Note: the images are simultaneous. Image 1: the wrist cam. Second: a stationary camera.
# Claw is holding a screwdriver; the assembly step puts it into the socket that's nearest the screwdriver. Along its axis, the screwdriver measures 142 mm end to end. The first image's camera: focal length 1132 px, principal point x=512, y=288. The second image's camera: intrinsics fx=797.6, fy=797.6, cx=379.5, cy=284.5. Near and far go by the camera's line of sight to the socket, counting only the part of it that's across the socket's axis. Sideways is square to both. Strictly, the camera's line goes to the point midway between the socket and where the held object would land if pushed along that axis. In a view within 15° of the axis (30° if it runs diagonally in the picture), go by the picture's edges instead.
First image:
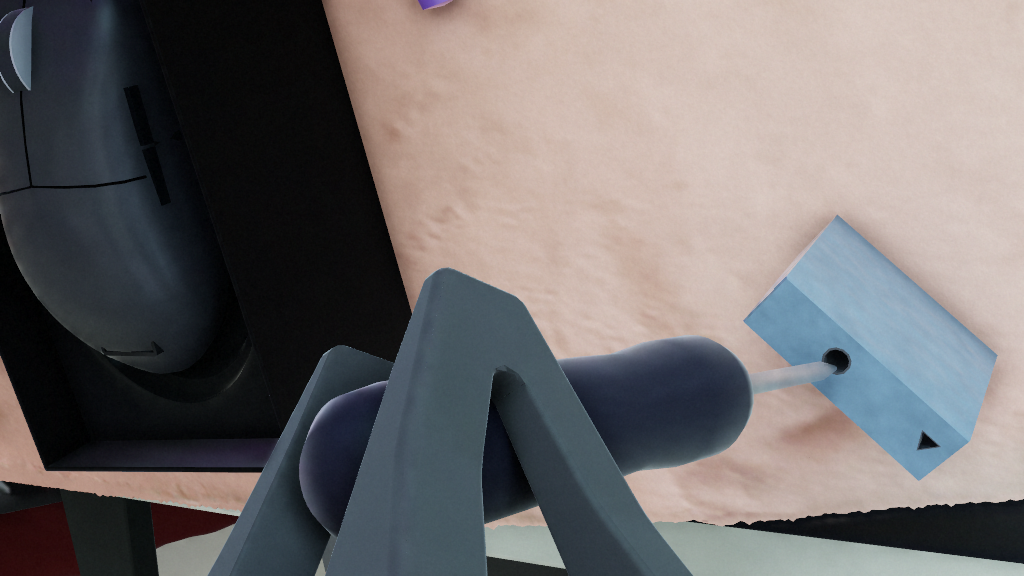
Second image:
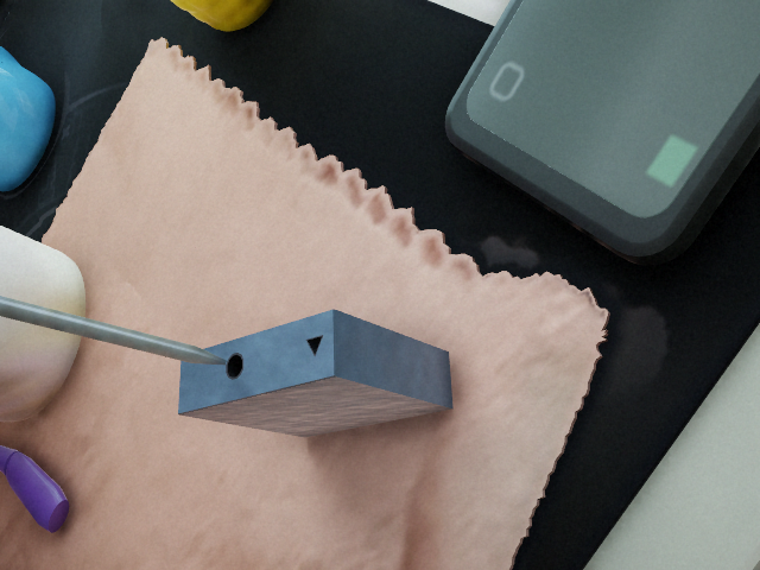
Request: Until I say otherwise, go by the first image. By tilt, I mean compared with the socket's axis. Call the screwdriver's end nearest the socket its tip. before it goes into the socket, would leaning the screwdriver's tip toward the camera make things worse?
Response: no
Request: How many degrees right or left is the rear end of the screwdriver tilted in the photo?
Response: 17° left.
